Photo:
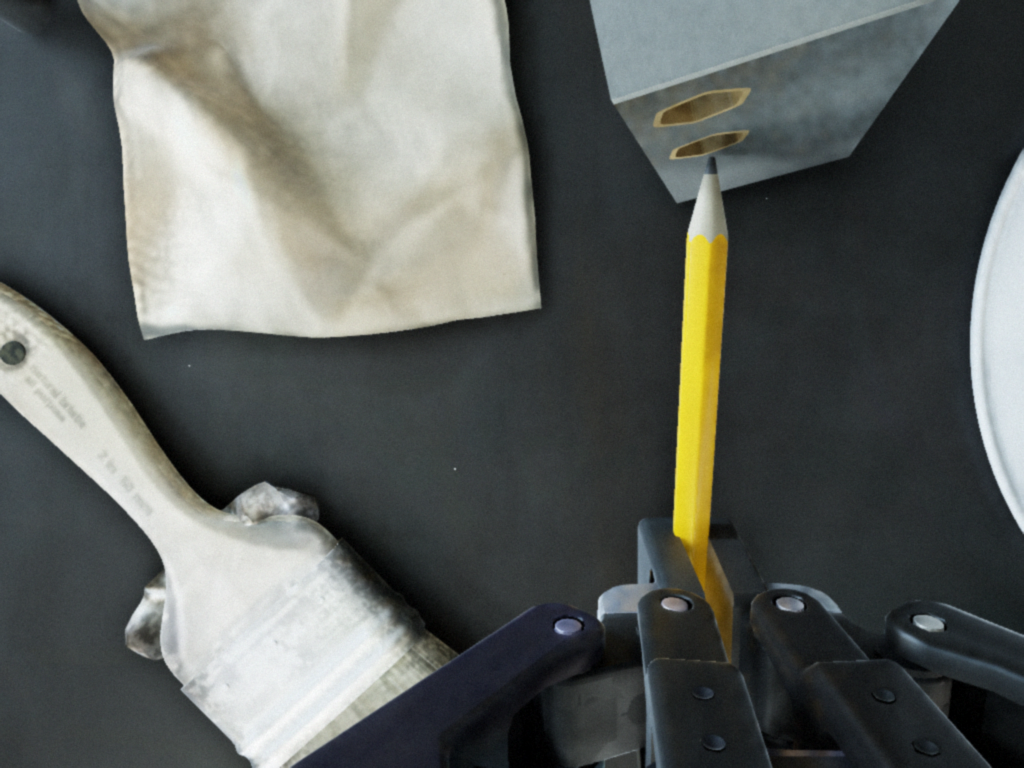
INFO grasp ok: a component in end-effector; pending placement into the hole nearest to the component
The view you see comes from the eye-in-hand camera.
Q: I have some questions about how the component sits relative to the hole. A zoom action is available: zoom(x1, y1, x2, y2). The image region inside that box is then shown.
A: zoom(600, 90, 830, 320)
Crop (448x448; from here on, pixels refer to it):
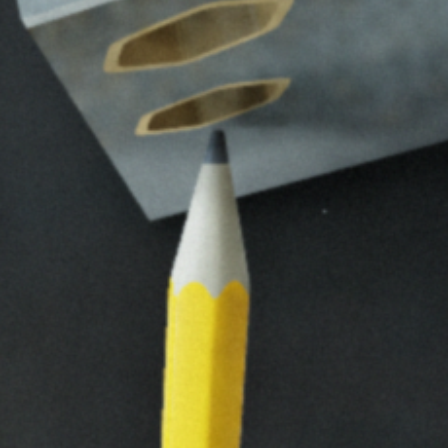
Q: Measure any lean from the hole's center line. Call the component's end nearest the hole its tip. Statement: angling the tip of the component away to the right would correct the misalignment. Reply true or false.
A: false
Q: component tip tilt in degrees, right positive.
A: 15
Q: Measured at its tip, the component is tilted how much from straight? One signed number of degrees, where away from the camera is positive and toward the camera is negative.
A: -13°
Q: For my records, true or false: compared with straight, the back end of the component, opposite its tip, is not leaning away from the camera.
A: False
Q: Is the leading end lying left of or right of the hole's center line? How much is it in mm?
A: 0.2 mm right
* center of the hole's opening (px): [210, 107]
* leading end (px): [217, 129]
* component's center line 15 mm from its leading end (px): [208, 293]
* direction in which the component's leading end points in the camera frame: [-0.03, -0.95, -0.32]
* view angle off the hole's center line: 78°
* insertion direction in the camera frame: [-0.22, -0.98, -0.04]
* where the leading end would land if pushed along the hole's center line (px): [213, 106]
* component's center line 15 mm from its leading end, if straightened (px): [251, 289]
